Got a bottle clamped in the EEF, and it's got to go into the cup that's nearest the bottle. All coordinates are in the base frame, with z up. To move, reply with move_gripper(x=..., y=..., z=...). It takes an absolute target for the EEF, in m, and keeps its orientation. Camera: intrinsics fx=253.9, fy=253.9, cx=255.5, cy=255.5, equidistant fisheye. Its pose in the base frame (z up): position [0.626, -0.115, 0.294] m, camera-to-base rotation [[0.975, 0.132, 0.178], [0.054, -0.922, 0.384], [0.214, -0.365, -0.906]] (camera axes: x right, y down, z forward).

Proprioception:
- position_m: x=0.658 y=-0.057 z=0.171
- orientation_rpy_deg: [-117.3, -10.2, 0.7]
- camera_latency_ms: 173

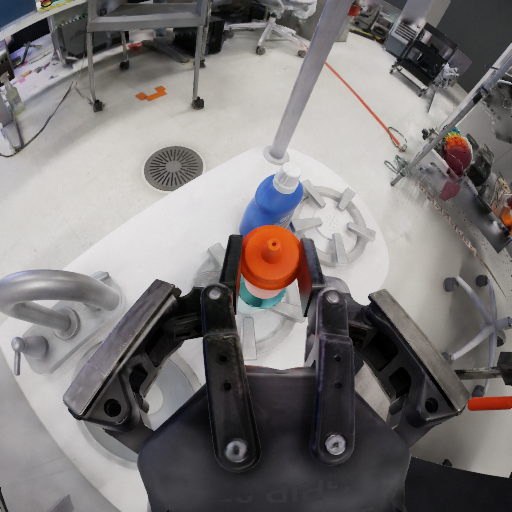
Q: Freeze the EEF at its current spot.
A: move_gripper(x=0.658, y=-0.057, z=0.171)
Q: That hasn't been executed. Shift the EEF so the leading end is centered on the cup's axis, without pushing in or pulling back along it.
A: move_gripper(x=0.658, y=-0.057, z=0.171)
